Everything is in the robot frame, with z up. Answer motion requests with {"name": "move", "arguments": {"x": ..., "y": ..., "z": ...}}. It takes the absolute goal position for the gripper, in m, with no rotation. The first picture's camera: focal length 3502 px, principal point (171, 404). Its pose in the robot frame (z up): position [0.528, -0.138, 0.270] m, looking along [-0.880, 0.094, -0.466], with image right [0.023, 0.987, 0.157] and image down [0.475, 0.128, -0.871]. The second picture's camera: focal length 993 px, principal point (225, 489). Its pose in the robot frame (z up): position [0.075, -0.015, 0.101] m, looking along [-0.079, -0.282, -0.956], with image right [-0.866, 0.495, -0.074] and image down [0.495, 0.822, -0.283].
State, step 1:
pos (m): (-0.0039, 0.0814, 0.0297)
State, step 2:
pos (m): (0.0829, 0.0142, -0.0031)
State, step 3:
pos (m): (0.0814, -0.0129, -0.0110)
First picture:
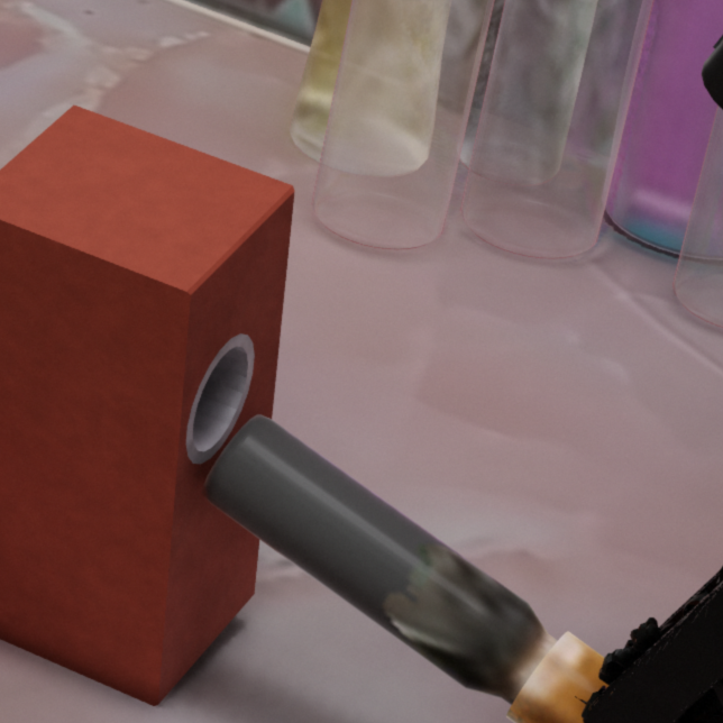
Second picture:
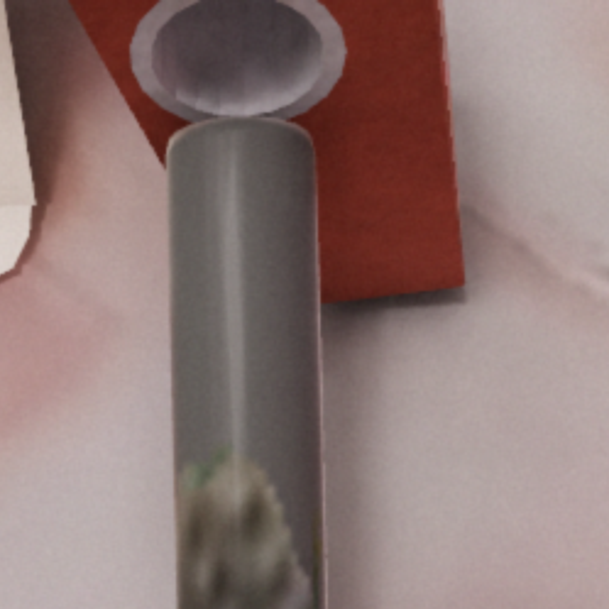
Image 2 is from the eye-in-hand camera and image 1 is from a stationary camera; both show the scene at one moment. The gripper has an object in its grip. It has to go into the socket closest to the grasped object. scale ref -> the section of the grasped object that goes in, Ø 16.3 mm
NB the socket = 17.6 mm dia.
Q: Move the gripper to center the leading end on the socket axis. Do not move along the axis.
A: {"name": "move", "arguments": {"x": 0.0811, "y": -0.0128, "z": -0.0026}}
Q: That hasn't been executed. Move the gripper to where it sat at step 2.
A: {"name": "move", "arguments": {"x": 0.0829, "y": 0.0142, "z": -0.0031}}
